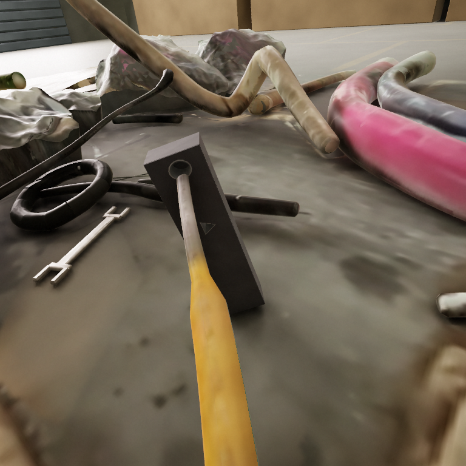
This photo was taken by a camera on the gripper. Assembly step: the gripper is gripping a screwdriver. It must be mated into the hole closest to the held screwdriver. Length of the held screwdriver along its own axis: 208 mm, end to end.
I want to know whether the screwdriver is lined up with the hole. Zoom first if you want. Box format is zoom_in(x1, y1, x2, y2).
zoom_in(130, 150, 230, 250)
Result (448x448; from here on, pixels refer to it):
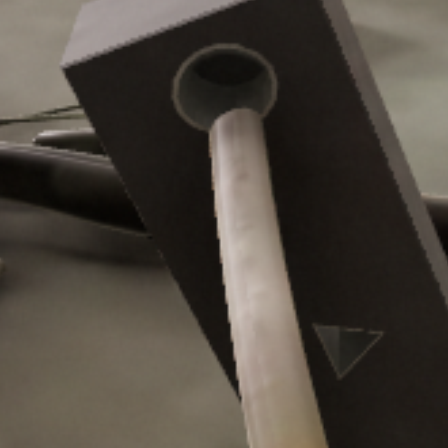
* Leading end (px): (235, 124)
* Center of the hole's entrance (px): (225, 90)
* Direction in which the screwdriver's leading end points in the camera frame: [-0.20, -0.67, 0.72]
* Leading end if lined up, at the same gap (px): (223, 106)
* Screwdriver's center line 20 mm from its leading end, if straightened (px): (225, 229)
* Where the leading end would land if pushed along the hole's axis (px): (237, 107)
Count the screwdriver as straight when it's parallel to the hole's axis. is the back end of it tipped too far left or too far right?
right
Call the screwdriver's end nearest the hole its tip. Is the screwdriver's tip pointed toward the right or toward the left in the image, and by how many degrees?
Toward the left, 8°
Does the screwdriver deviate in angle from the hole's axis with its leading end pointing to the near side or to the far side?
Near side
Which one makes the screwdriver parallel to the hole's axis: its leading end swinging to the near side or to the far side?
Far side
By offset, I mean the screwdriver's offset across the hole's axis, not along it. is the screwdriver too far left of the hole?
no
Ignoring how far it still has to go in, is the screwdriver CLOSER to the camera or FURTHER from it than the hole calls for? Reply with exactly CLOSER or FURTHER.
FURTHER
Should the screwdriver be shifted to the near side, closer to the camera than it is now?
Yes
